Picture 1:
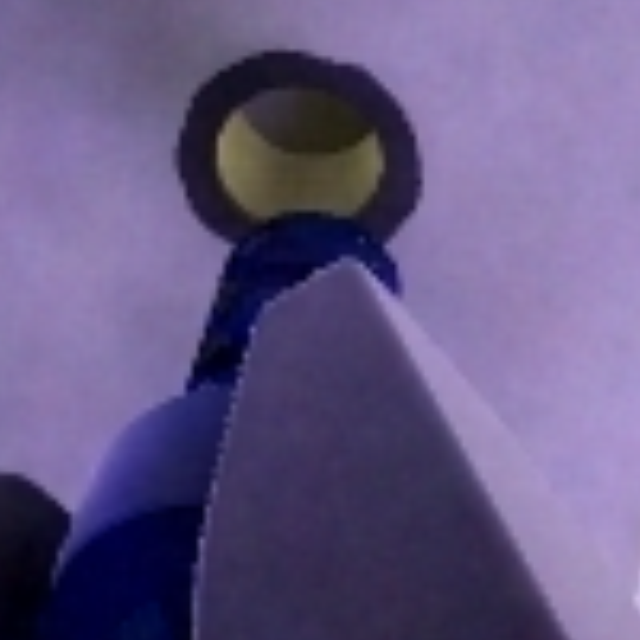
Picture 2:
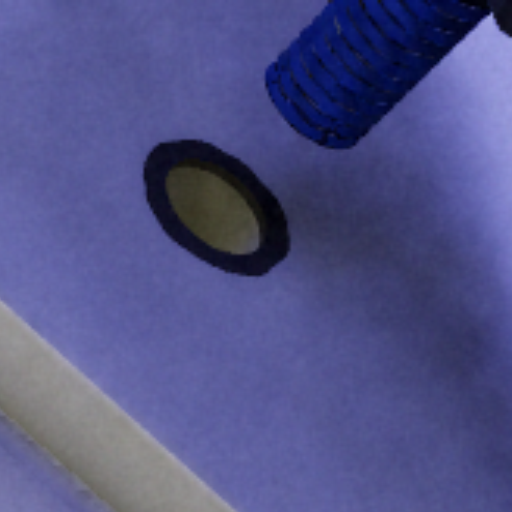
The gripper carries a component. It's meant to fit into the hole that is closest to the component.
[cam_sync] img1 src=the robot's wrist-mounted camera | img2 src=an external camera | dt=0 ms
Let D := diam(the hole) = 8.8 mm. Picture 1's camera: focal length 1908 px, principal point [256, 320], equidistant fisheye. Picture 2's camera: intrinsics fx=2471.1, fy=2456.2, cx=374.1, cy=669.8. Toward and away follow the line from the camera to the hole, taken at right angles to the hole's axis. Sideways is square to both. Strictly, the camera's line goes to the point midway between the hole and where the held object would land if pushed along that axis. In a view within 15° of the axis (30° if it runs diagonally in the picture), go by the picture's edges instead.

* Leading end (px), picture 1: [311, 287]
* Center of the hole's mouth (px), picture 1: [298, 163]
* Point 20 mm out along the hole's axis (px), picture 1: [262, 366]
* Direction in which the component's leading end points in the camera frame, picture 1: [0.13, -0.46, 0.88]
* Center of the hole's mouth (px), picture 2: [216, 206]
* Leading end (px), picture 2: [312, 105]
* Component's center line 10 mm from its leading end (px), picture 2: [401, 15]
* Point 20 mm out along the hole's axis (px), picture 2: [368, 30]
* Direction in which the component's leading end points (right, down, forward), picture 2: [-0.62, 0.47, 0.63]
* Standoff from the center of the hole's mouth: 13.4 mm
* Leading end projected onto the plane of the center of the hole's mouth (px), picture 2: [212, 220]
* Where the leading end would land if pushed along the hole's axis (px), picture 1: [330, 160]
